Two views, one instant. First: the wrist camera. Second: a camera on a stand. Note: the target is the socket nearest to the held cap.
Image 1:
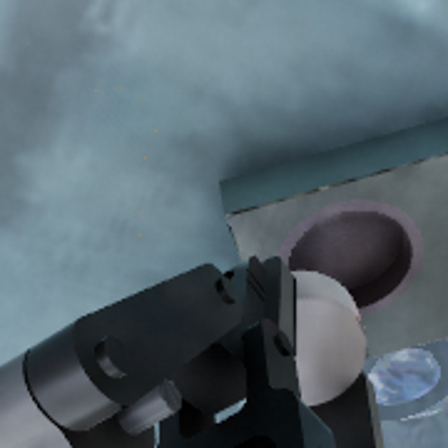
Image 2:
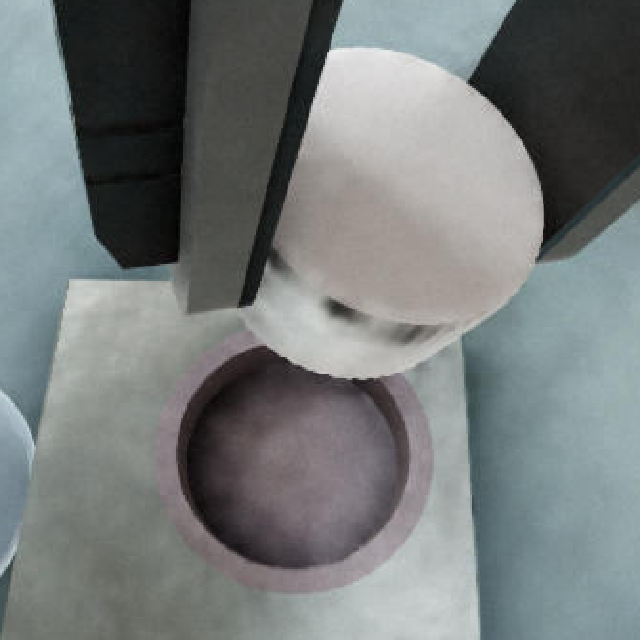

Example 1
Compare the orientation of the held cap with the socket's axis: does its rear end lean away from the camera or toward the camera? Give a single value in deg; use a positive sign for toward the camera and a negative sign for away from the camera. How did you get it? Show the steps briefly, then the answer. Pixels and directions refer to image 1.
If it were straight, the held cap would be seen about 43° from end-on
It's seen about 28° from end-on
Its rear end leans 43 - 28 = 15° toward the camera, so its leading end points away from the camera
Final answer: 15
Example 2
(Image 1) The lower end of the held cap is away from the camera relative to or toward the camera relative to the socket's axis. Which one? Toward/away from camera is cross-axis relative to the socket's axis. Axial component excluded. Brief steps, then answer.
Image 1: leading end at (297, 324), socket at (350, 263)
Image 2: leading end at (340, 260), socket at (290, 447)
Let g be the gap along the axis, d the offset away from image 1's camera, and s the offset to the right in image 1
s ≈ -18.5 mm
In image 1 it looks 10.7 mm out along the axis: 0.64 g + 0.76 d + 0.05 s = 10.7
In image 2 it looks 5.0 mm across the axis (right is positive): -1.0 d + 0.01 s = 5.0
Solving: g = 24.3 mm, d = -5.2 mm
Final answer: toward
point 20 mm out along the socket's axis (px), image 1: (365, 308)
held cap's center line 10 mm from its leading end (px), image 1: (301, 342)
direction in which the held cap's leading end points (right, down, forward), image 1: [-0.14, -0.46, 0.87]
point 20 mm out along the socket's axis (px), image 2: (292, 410)
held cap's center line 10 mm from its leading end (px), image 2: (374, 211)
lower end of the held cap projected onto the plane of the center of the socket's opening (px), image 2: (326, 340)
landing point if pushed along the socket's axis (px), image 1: (284, 267)
